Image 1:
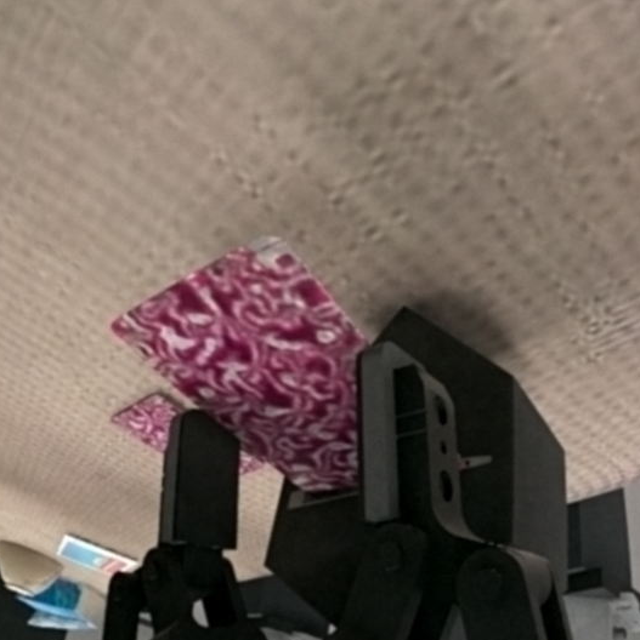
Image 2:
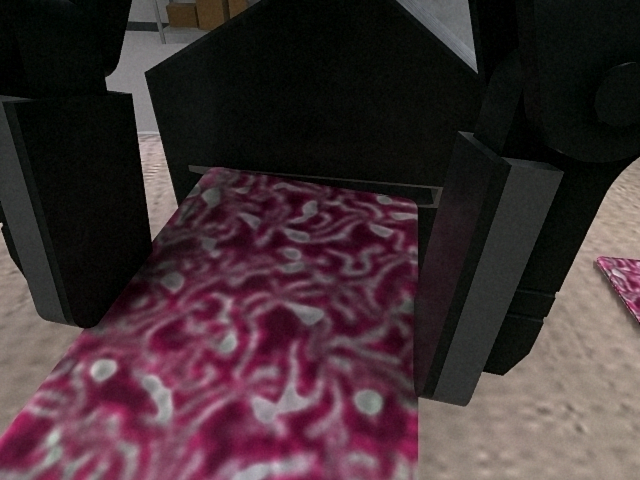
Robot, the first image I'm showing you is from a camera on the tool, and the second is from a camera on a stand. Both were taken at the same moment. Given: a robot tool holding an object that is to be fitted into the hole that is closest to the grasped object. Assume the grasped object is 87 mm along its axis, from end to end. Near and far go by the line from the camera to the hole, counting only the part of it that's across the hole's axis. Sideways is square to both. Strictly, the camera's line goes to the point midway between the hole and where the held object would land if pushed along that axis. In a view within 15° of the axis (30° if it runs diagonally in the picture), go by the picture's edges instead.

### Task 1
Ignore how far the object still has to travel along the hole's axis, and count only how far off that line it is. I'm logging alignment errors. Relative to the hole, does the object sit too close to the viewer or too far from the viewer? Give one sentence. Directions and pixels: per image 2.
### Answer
It sits too close to the viewer.

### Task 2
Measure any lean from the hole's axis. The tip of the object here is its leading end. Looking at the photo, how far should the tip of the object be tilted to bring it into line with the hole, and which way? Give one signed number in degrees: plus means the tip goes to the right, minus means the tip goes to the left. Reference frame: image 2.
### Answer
-3°

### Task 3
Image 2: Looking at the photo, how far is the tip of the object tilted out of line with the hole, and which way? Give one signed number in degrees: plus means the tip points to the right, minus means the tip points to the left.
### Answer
3°

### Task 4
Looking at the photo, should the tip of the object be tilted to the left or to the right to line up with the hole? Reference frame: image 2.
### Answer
To the left.

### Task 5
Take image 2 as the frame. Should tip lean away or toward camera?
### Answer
away

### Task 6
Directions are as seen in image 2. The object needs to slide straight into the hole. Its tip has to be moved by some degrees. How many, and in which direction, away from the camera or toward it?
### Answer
3 degrees, away from the camera.

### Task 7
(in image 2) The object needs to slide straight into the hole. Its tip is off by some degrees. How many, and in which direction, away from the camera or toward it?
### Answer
3 degrees, toward the camera.

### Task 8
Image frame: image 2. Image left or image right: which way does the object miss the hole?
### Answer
Image left
